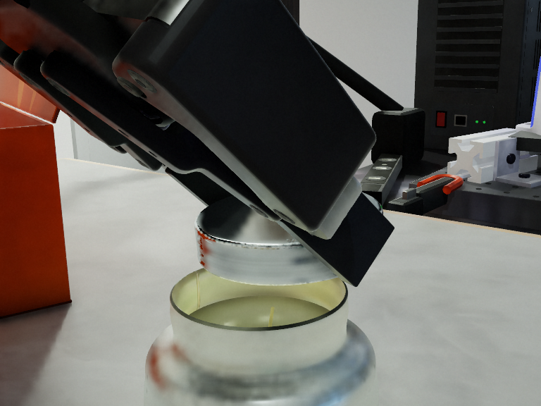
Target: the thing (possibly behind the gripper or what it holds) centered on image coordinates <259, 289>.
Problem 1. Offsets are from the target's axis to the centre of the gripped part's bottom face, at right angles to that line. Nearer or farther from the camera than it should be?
farther
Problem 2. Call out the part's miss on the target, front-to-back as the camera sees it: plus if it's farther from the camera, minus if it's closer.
+10.5 mm
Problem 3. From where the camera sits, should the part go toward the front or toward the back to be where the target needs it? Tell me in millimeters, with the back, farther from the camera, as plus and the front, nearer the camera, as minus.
-10.5 mm
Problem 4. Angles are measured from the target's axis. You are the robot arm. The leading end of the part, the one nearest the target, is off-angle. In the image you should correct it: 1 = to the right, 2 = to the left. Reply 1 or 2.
2
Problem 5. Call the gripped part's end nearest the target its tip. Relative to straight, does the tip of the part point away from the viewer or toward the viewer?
away
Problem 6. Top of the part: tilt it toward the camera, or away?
Away
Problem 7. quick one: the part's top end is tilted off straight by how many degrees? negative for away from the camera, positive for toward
+2.5°
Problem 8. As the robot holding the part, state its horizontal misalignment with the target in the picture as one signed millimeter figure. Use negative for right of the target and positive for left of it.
-10.9 mm
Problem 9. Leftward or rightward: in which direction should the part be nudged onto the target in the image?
Leftward
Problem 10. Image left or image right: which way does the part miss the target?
Image right
